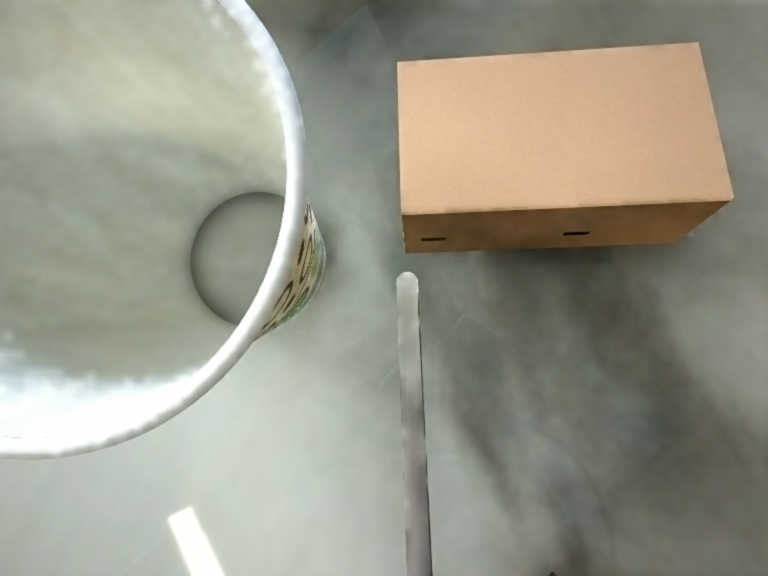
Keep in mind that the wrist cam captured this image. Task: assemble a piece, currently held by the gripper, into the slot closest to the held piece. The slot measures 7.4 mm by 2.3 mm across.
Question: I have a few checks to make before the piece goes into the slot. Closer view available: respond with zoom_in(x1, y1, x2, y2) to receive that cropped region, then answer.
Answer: zoom_in(320, 210, 510, 400)
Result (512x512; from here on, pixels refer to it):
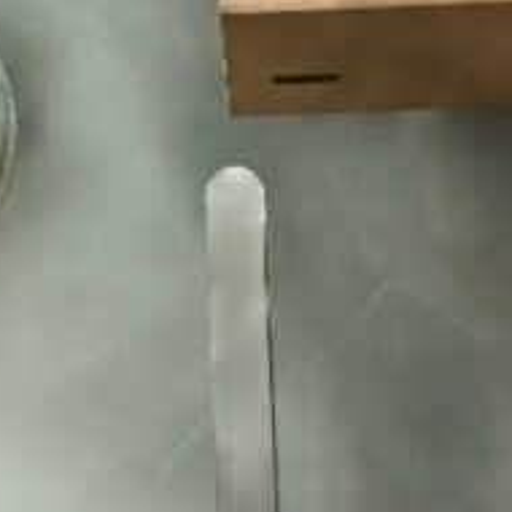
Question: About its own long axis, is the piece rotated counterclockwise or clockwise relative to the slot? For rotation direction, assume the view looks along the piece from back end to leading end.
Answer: Counterclockwise
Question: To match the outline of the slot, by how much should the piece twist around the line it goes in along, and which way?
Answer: Clockwise, 16°.
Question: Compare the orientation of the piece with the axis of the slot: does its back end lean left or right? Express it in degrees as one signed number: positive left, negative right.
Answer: -1
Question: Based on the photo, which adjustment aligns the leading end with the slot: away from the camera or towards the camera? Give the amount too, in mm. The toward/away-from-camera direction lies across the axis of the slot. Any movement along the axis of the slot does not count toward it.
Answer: Towards, 0.1 mm
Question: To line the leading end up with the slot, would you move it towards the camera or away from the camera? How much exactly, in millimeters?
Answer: Towards, 0.1 mm
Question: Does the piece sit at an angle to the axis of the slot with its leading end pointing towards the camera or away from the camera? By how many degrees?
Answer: Away, 1°
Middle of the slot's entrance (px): [305, 79]
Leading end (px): [233, 168]
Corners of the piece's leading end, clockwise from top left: [207, 169], [255, 162], [259, 166], [211, 173]
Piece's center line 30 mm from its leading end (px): [245, 445]
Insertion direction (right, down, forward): [-0.01, -0.96, 0.28]
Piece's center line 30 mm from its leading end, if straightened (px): [241, 445]
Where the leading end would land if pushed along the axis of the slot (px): [230, 82]
